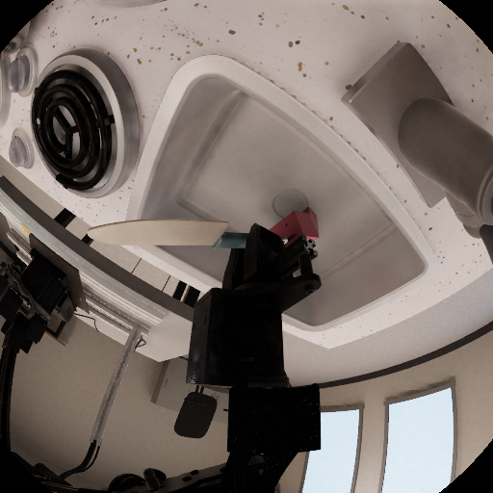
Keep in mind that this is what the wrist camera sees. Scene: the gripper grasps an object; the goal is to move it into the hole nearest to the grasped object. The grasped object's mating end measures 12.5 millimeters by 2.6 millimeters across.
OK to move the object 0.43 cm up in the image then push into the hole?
No. Twist the object 5 deg clockwise, as seen from its rear end. Then make that move, and push it straight in.
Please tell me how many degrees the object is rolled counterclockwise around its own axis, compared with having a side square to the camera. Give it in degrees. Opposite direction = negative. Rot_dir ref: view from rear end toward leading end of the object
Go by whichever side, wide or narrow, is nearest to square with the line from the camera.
+33
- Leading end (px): (285, 242)
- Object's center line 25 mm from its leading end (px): (265, 241)
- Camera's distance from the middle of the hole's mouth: 19.7 cm
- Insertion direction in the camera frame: [0.79, 0.04, 0.61]
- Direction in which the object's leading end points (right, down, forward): [0.78, 0.01, 0.63]
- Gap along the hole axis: 0.64 cm
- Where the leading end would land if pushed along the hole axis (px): (290, 242)
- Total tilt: 2 deg
